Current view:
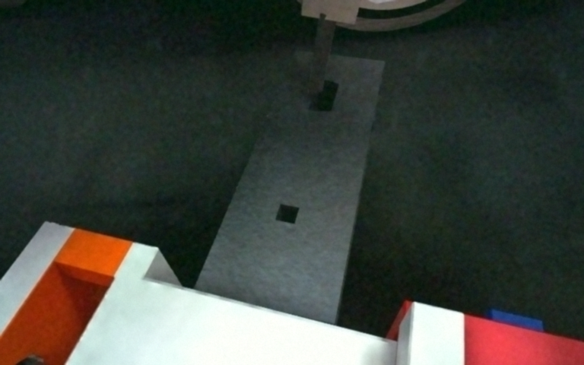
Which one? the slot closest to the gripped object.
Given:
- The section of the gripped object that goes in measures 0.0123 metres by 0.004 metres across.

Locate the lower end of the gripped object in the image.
(316, 83)

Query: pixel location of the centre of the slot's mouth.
(324, 95)

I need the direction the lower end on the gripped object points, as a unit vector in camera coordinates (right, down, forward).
[-0.05, 0.36, 0.93]

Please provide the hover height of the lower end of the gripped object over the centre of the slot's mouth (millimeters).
4

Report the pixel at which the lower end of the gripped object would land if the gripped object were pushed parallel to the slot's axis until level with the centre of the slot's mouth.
(316, 94)

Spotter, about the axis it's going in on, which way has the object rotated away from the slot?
Counterclockwise

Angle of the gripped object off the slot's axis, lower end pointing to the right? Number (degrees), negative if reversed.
-5

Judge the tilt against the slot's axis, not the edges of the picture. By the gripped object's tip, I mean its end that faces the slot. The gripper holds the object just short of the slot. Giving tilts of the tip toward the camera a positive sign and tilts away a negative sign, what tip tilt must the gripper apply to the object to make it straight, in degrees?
+16°

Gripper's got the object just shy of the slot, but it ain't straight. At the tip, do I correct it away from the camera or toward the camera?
Toward
